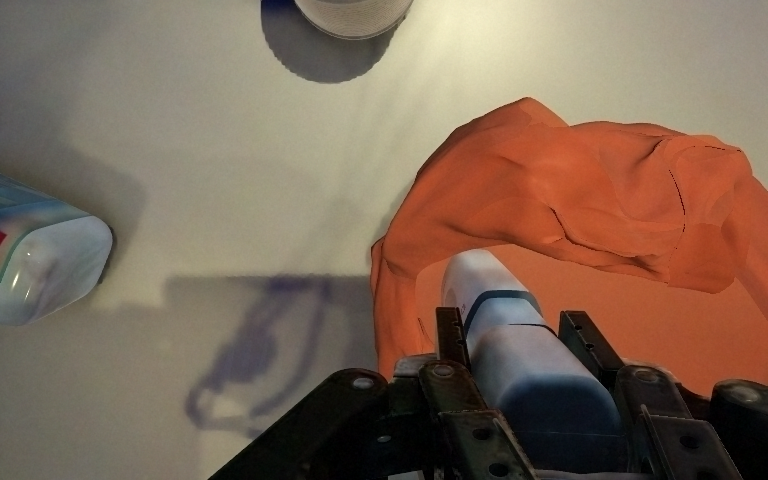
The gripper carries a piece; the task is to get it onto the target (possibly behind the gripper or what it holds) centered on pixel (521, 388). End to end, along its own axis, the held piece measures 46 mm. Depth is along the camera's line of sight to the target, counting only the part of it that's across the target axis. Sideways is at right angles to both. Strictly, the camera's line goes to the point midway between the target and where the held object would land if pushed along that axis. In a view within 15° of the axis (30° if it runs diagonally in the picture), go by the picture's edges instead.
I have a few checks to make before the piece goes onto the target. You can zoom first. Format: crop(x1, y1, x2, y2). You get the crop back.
crop(360, 180, 660, 480)
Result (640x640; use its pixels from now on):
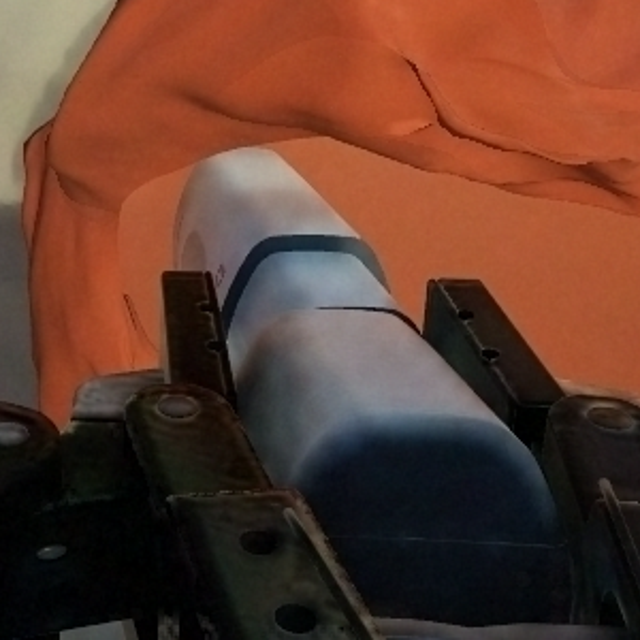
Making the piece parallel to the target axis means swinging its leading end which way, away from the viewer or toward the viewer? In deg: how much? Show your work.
Leading end at (329, 474)
30 mm back along its center line: (381, 578)
If it were straight, that would be at (392, 605)
The difference has a component of 27.8 px toward the viewer
At about 8.46 px/mm, that's 27.8 / 8.46 = 3.3 mm
Its tail end leans asin(3.3 / 30) = 6° that way, so its leading end points away from the viewer
=> toward, 6 degrees
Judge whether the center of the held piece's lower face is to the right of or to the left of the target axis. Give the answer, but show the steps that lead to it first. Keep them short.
Leading end at (329, 474), target at (344, 445)
Gap along the axis ≈ 5.6 mm
Pushed straight on, it lands at (320, 454)
Its miss has a component of 26.2 px to the left
Scale that way ≈ 7.28 px/mm
Offset = 26.2 / 7.28 = 3.6 mm
=> left
